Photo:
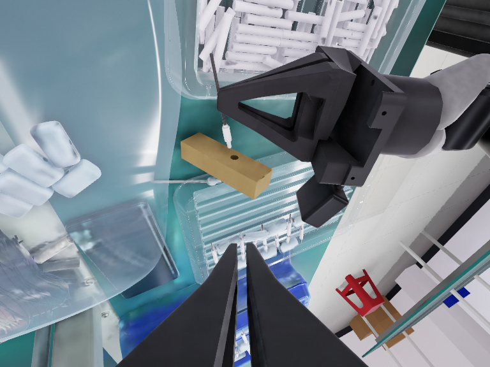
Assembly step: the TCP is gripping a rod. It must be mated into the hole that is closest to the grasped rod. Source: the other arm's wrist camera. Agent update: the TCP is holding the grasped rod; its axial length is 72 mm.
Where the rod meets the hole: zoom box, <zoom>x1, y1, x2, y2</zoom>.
<zoom>180, 90, 280, 190</zoom>
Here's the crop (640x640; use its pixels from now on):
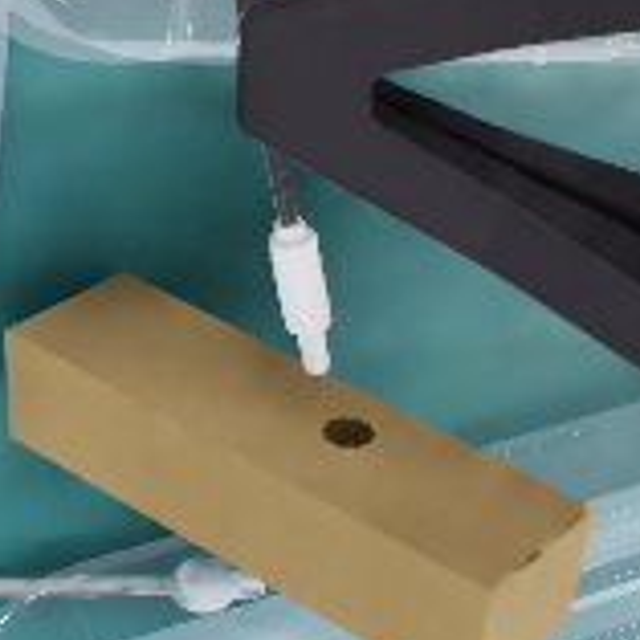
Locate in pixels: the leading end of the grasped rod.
(317, 369)
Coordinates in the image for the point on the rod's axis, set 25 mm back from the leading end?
(282, 190)
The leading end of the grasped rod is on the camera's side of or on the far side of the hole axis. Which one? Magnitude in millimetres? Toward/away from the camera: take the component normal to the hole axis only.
Far side, 4 mm
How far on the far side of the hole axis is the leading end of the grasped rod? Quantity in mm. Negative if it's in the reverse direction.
4
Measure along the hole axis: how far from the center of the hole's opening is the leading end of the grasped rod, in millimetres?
7 mm
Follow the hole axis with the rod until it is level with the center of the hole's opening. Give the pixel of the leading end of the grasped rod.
(314, 413)
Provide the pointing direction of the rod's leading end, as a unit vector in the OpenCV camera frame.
[0.13, 0.76, 0.64]
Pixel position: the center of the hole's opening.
(348, 432)
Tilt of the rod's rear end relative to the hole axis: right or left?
Left
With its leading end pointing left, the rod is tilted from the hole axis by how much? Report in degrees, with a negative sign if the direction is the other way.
-14
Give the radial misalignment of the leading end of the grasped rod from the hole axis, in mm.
6 mm
